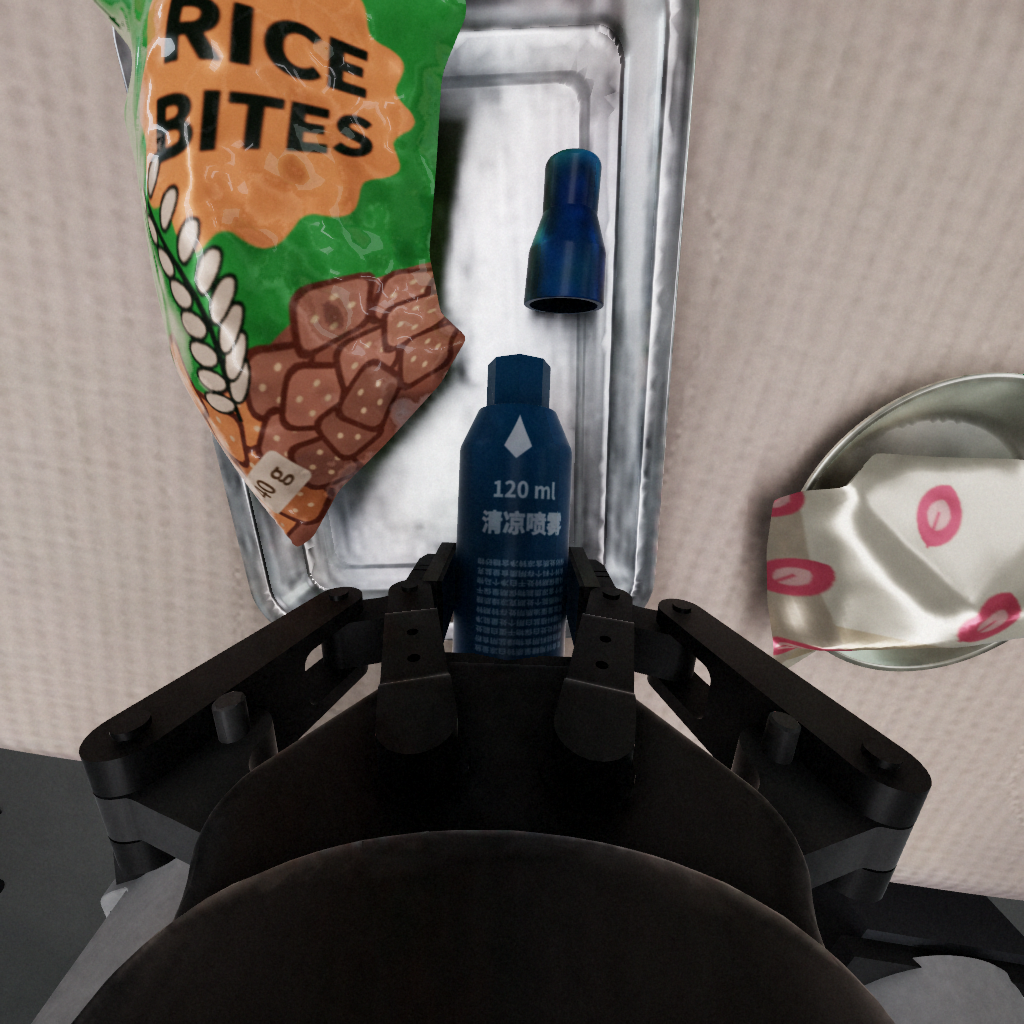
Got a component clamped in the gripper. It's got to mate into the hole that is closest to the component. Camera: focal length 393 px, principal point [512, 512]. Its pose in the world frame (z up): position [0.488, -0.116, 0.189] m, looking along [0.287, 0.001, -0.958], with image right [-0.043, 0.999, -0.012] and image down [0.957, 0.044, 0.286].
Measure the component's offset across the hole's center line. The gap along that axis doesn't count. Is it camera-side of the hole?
Yes.

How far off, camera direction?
3.9 mm too close to the camera.

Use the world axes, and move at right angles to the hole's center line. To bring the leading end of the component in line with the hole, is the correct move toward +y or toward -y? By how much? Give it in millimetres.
15.2 mm +y

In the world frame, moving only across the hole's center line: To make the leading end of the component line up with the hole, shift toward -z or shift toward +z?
-z

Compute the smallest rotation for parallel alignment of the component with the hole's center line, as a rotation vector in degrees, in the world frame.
[0, 16, 0]

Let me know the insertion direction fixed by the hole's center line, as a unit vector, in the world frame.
[-1.00, 0.00, 0.00]

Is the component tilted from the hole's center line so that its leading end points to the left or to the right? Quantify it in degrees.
1 deg left

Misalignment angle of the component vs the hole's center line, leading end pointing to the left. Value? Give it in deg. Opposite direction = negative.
1

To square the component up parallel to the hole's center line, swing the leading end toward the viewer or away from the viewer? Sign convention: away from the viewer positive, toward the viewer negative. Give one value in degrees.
-16

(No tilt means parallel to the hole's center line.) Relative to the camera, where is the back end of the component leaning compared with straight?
Toward the camera
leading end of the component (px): [519, 366]
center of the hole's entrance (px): [563, 306]
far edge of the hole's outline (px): [561, 313]
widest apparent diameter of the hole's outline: 68 px
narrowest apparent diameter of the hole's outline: 15 px
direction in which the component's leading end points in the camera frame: [0.04, -1.00, -0.01]
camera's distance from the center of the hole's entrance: 16.4 cm
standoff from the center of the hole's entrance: 21.6 mm
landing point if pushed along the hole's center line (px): [522, 302]
